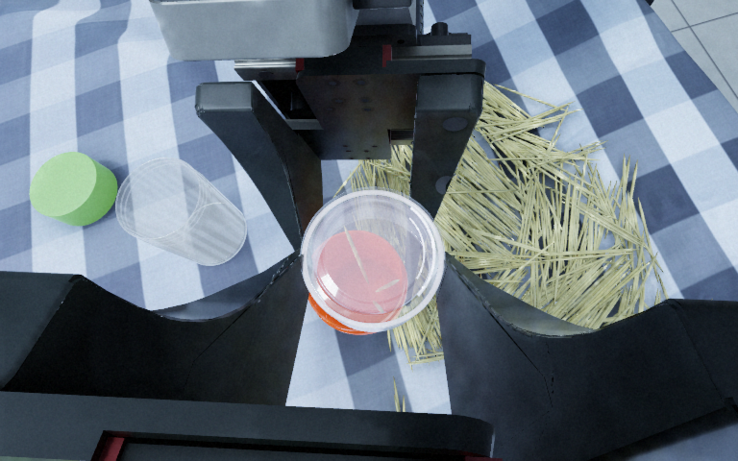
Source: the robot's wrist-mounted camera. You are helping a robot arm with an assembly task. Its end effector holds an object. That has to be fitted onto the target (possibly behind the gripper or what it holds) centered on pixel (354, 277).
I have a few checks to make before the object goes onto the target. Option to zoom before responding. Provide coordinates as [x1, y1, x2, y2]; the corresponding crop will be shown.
[200, 140, 470, 410]
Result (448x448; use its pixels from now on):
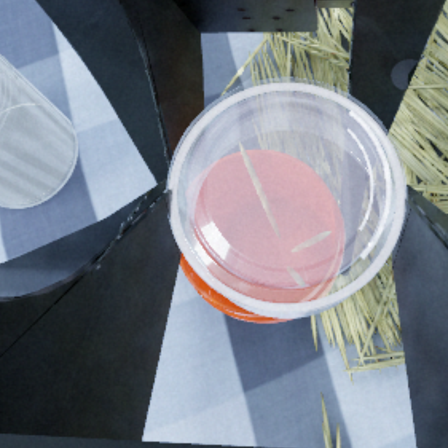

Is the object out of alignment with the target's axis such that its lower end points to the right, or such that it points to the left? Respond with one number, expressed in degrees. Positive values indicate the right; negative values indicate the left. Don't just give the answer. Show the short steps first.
Lower end at [286, 218]
30 mm back along its center line: [286, 188]
If it were straight, that would be at [273, 188]
The difference has a component of 12.5 px to the right
At about 4.89 px/mm, that's 12.5 / 4.89 = 2.6 mm
Its rear end leans asin(2.6 / 30) = 5° that way, so its lower end points to the left
=> -5

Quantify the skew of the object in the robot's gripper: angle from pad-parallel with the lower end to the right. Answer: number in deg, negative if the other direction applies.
0

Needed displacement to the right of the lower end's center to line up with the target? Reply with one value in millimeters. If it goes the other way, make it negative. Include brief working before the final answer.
Lower end at [286, 218], target at [255, 228]
Gap along the axis ≈ 12.4 mm
Pushed straight on, it lands at [291, 227]
Its miss has a component of 35.3 px to the right
Scale that way ≈ 3.75 px/mm
Offset = 35.3 / 3.75 = 9.4 mm
=> -9.4

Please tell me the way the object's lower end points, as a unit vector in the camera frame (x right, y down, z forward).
[0.01, 0.30, 0.95]

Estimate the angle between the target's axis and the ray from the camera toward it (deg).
13 deg

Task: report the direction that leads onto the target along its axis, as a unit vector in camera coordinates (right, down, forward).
[0.10, 0.30, 0.95]

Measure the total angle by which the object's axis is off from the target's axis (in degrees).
5 deg
